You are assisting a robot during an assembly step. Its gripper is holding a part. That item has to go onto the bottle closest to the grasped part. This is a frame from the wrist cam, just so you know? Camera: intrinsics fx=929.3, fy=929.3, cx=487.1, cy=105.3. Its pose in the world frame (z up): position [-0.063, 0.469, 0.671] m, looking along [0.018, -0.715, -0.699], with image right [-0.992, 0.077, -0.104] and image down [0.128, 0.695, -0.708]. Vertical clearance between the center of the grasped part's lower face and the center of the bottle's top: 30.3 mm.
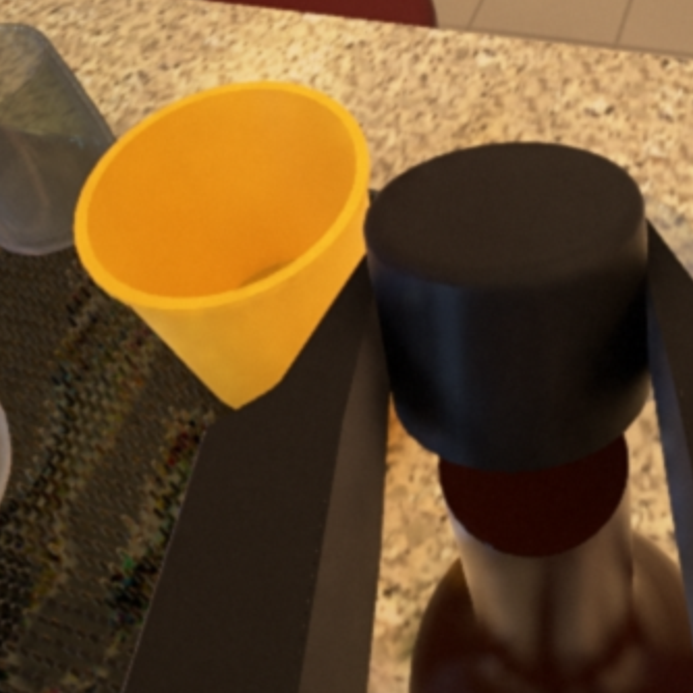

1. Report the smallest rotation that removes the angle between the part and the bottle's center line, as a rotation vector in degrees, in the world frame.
[-22, 2, 0]
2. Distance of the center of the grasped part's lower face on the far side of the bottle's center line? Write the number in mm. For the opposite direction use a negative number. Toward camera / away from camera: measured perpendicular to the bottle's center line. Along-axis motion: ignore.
-4.1
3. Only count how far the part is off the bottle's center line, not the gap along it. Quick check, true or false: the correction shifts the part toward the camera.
False
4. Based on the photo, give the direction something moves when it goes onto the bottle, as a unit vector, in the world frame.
[0.00, 0.00, -1.00]
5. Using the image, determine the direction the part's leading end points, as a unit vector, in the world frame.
[0.03, 0.37, -0.93]
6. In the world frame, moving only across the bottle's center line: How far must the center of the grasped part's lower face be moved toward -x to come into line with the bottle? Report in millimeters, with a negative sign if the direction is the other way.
-0.2
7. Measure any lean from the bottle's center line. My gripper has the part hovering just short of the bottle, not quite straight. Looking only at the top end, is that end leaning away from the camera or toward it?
Away from the camera.
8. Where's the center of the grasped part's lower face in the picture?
[520, 374]
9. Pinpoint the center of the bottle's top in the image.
[532, 454]
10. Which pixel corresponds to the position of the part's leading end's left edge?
[391, 390]
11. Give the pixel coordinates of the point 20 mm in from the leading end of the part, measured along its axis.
[504, 229]
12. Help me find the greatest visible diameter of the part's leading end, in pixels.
260 px
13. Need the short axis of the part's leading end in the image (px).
171 px
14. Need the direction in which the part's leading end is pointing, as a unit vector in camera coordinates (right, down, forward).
[0.10, 0.92, 0.39]
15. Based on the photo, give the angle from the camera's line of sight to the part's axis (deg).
51°
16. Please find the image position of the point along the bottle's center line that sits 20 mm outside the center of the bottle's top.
[521, 386]
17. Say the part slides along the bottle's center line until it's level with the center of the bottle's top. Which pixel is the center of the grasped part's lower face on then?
[537, 482]
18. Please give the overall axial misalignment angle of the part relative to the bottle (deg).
22°
